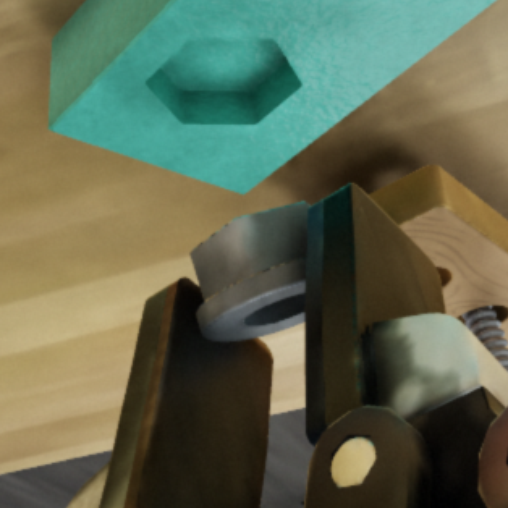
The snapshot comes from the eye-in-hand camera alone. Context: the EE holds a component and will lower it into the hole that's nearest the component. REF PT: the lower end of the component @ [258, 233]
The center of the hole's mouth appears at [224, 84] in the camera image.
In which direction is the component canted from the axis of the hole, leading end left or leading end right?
Left

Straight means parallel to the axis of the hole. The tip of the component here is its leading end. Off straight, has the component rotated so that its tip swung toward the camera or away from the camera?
Toward the camera

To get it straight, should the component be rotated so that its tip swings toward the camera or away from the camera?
Away from the camera

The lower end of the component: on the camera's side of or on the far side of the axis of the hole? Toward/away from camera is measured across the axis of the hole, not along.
Far side

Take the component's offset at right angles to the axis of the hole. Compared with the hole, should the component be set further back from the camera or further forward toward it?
Further forward

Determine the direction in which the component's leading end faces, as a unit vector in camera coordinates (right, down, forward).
[-0.30, -0.83, 0.48]

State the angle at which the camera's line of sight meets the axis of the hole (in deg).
51.6 degrees

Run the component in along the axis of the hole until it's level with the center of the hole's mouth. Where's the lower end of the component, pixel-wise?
[242, 103]
